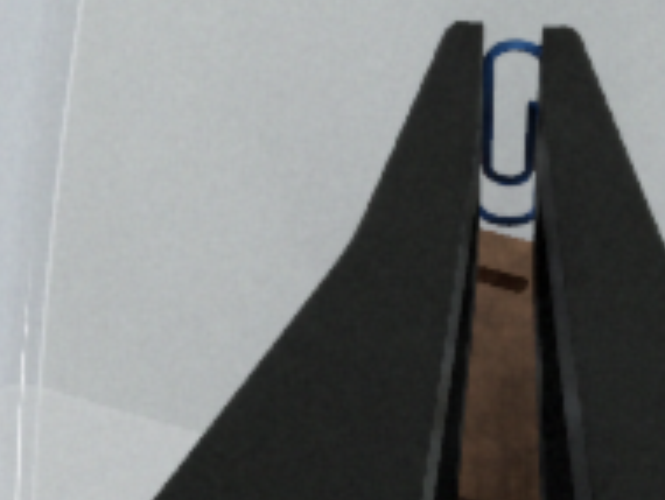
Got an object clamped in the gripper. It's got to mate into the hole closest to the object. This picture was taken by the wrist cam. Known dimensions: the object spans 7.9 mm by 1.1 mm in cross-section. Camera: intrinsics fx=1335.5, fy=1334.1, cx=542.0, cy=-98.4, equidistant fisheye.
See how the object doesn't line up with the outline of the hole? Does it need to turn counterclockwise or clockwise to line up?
clockwise

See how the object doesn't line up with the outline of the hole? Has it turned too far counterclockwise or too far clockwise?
counterclockwise

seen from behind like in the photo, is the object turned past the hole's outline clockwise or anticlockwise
anticlockwise

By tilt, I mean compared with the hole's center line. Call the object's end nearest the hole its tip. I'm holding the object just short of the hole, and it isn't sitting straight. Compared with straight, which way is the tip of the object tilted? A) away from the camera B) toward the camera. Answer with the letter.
A

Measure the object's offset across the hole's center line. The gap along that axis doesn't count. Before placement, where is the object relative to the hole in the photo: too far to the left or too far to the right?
It's too far to the right.

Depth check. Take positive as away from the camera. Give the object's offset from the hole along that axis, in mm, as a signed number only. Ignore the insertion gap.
-4

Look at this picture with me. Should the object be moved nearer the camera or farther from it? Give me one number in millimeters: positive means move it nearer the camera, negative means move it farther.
-4 mm

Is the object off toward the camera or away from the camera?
toward the camera
